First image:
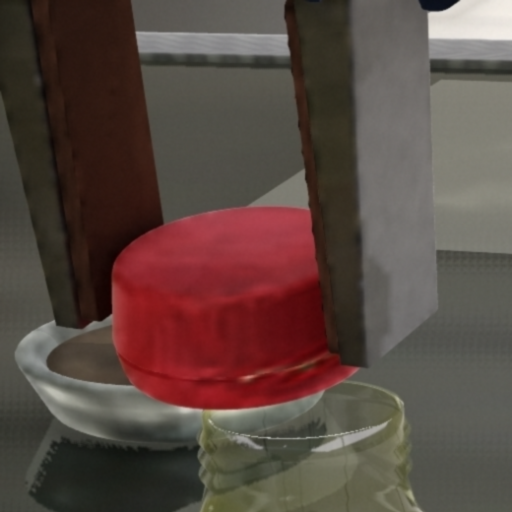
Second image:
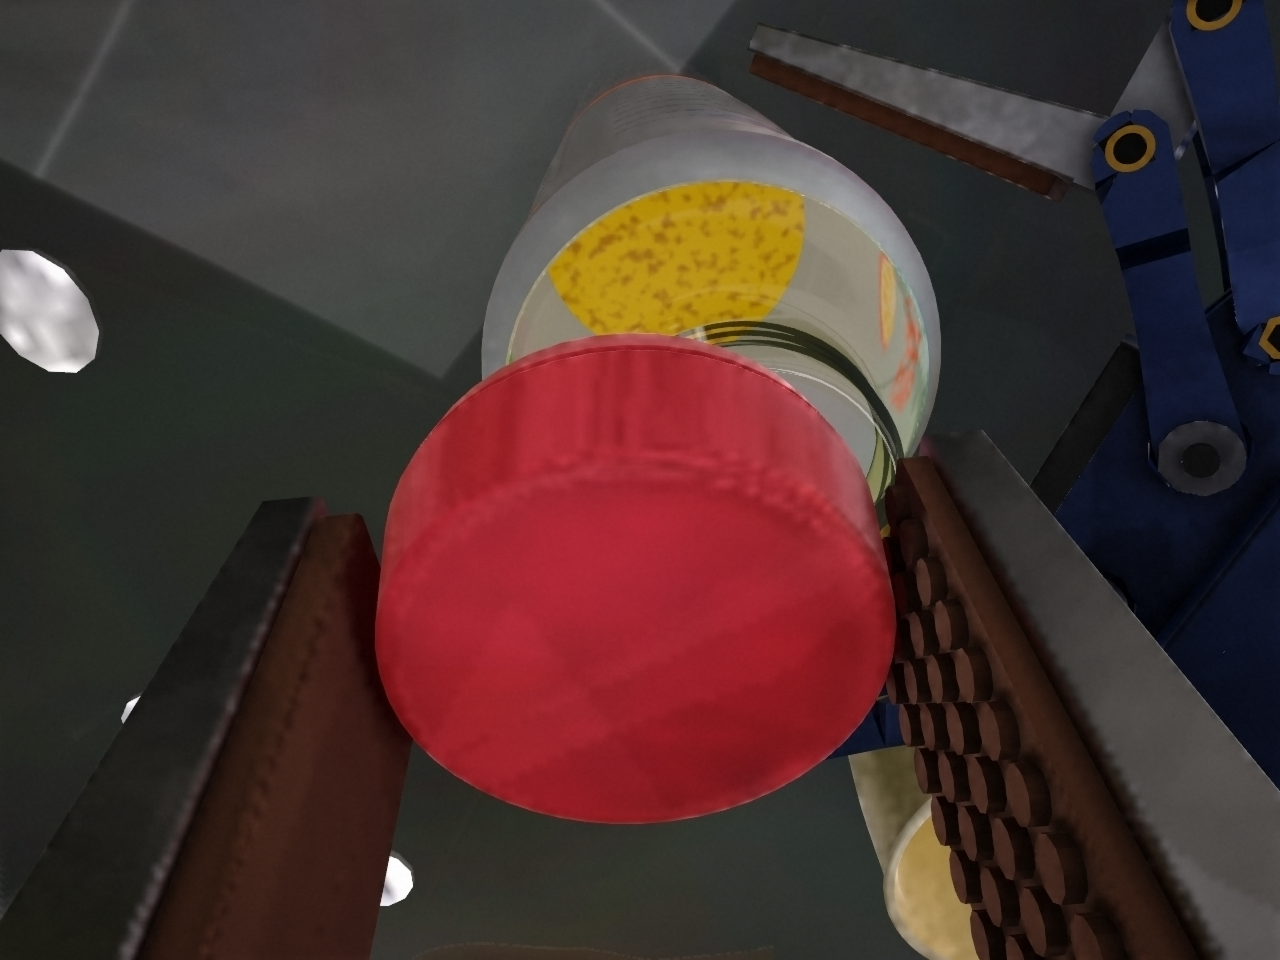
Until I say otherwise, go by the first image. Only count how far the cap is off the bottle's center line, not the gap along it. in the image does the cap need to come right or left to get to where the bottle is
right
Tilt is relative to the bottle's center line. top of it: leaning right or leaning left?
left
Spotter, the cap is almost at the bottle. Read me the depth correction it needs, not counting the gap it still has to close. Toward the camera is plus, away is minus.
+8.5 mm
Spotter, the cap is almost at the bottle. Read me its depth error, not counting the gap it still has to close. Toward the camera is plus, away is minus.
-8.5 mm
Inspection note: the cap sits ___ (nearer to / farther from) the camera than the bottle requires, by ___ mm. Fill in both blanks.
Farther from, 8.5 mm
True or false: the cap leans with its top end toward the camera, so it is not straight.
True
